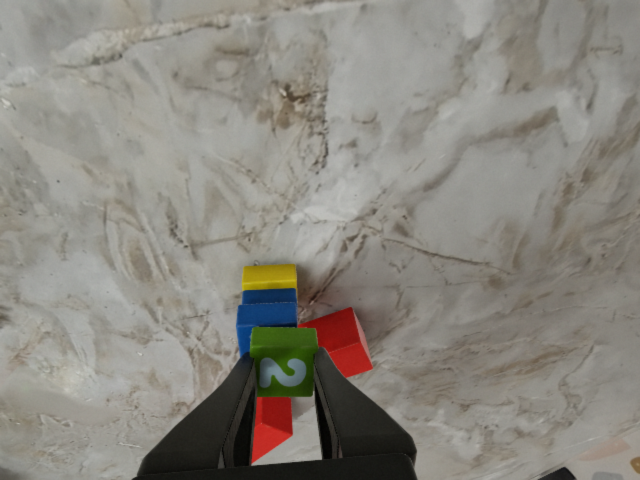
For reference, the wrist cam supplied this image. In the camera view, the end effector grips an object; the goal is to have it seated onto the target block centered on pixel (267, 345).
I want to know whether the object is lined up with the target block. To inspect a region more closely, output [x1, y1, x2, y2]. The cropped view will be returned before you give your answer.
[190, 250, 360, 420]
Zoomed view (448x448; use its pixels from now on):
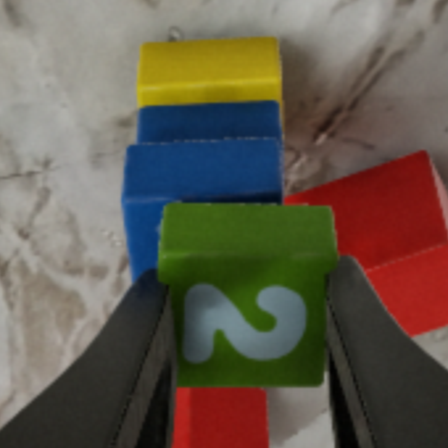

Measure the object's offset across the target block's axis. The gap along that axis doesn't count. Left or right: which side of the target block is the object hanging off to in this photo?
right

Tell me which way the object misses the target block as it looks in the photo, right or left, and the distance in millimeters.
Right, 6.9 millimeters

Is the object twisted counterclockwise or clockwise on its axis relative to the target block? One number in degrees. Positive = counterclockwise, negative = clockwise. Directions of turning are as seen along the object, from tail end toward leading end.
-5

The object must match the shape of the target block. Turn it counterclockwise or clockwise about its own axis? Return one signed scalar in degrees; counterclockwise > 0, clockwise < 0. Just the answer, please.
5

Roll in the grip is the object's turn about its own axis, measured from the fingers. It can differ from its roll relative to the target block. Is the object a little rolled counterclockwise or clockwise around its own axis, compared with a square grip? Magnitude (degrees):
Clockwise, 6°

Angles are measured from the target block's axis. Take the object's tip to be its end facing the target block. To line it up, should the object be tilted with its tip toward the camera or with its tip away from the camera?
Tilt it 11° with its tip toward the camera.

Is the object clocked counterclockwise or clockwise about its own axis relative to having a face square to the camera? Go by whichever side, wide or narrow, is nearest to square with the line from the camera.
Clockwise

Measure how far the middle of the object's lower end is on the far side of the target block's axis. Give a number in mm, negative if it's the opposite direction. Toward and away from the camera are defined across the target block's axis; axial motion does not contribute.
-0.7
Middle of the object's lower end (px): (244, 267)
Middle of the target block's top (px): (205, 250)
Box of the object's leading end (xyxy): [160, 198, 333, 331]
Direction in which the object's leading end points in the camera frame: [-0.09, -0.40, 0.91]
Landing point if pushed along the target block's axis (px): (244, 246)
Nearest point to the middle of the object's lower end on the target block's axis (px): (205, 272)
